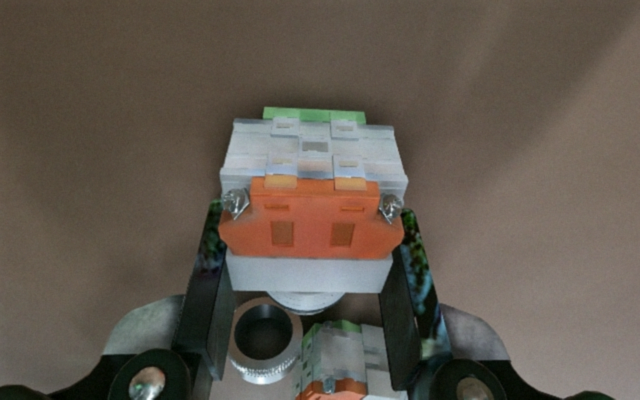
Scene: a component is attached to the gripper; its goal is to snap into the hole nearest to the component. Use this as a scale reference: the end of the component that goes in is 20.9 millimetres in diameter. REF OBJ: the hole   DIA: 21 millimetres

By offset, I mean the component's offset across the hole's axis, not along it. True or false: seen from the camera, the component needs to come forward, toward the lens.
True
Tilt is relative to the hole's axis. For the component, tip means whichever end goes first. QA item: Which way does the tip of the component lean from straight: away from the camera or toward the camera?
The tip leans 3.6° away from the camera.
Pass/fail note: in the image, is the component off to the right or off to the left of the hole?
Off to the right
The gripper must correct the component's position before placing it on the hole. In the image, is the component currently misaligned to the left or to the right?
To the right
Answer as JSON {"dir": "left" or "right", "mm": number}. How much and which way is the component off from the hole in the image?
{"dir": "right", "mm": 14.2}
